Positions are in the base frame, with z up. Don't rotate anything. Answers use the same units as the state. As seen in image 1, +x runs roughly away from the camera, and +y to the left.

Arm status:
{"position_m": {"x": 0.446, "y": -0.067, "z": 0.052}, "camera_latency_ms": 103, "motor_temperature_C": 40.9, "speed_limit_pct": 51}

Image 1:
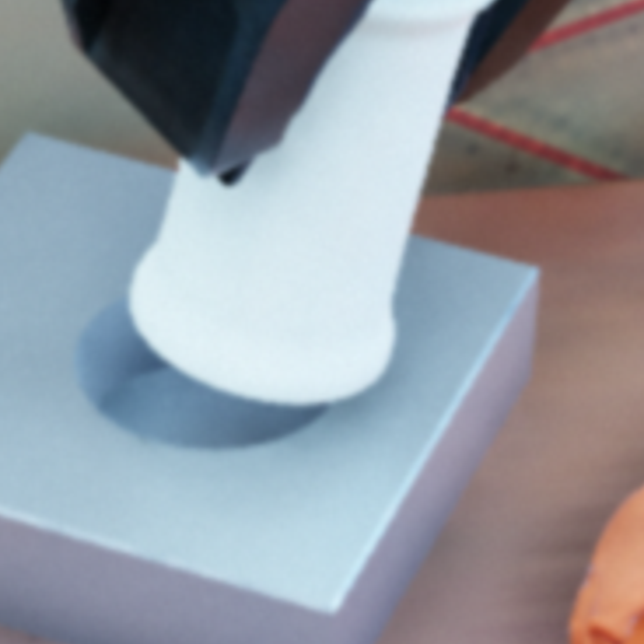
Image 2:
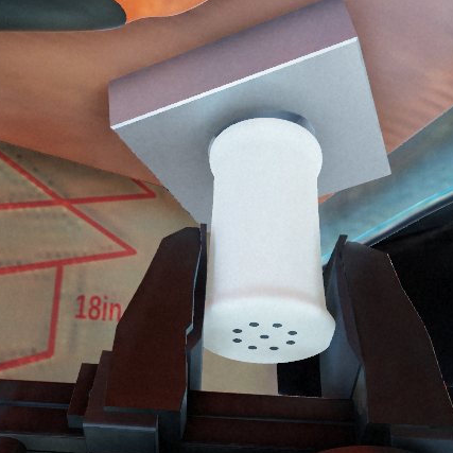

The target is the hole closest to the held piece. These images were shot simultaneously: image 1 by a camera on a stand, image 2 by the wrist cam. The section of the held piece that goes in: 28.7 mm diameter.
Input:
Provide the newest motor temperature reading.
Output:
40.9 C
